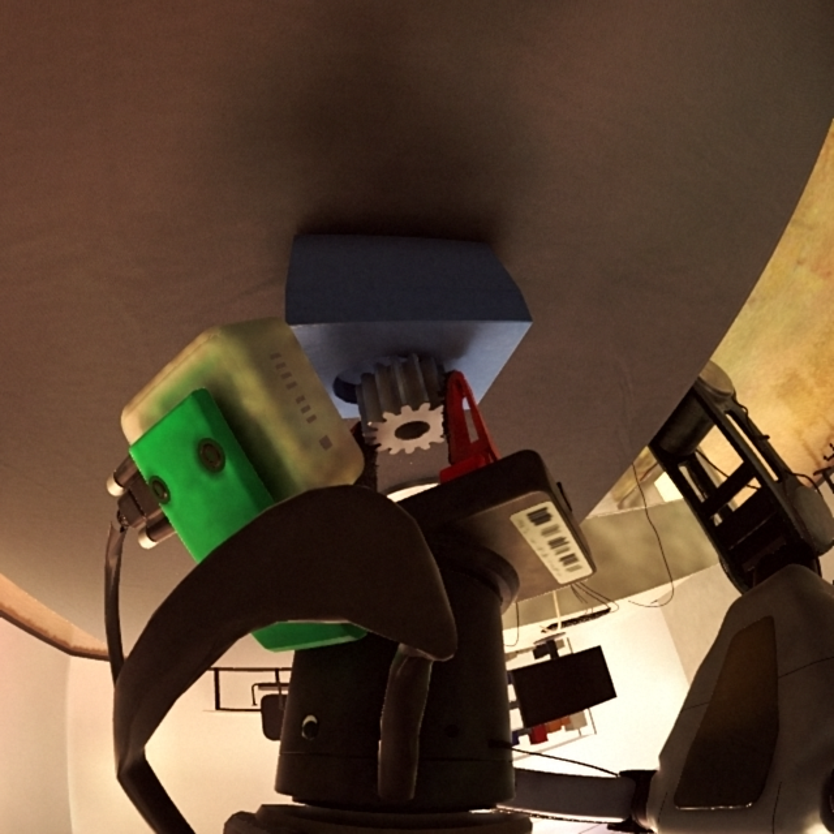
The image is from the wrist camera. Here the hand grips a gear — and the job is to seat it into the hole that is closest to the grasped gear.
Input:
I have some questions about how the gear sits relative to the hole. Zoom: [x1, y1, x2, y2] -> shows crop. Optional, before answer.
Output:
[260, 260, 510, 510]
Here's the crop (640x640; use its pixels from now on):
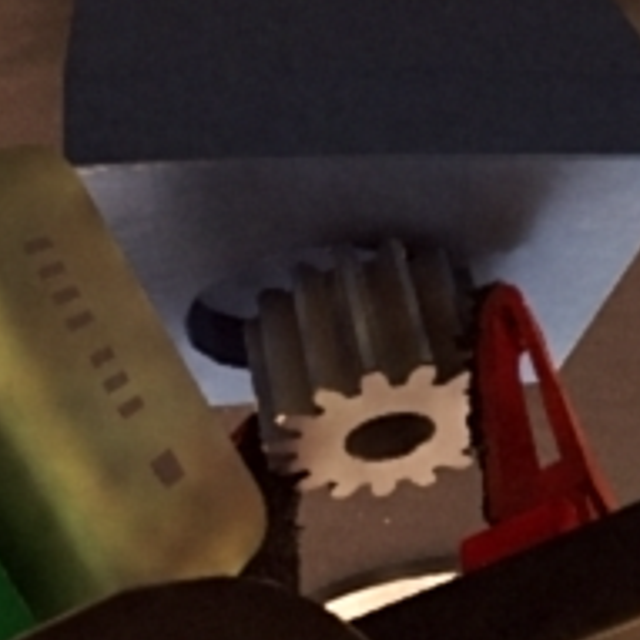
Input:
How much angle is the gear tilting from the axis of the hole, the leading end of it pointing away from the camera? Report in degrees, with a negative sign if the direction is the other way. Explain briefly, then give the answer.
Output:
Leading end at [362, 316]
20 mm back along its center line: [384, 411]
If it were straight, that would be at [381, 417]
The difference has a component of 5.3 px closer to the camera
At about 2.4 px/mm, that's 5.3 / 2.4 = 2.2 mm
Its tail end leans asin(2.2 / 20) = 6° that way, so its leading end points farther from the camera
So: +6
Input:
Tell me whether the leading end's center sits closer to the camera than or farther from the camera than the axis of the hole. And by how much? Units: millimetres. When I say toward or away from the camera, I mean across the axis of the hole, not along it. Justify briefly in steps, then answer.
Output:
Leading end at [362, 316], hole at [305, 315]
Gap along the axis ≈ 3.9 mm
Pushed straight in, it lands at [358, 297]
Its miss has a component of 8.4 px closer to the camera
Scale that way ≈ 2.75 px/mm
Offset = 8.4 / 2.75 = 3.1 mm
So: Closer, 3.1 mm
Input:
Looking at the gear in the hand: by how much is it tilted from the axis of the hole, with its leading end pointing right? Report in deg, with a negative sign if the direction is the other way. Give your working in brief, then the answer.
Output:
Leading end at [362, 316]
20 mm back along its center line: [384, 411]
If it were straight, that would be at [381, 417]
The difference has a component of 3.6 px right
At about 5.92 px/mm, that's 3.6 / 5.92 = 0.6 mm
Its tail end leans asin(0.6 / 20) = 2° that way, so its leading end points left
So: -2
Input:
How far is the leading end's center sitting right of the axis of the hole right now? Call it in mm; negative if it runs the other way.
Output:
+10.0
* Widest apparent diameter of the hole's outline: 243 px
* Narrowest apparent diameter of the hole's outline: 121 px
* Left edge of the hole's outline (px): [186, 336]
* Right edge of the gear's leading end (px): [478, 293]
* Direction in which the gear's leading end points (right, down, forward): [-0.20, -0.84, 0.51]
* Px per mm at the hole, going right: 5.5
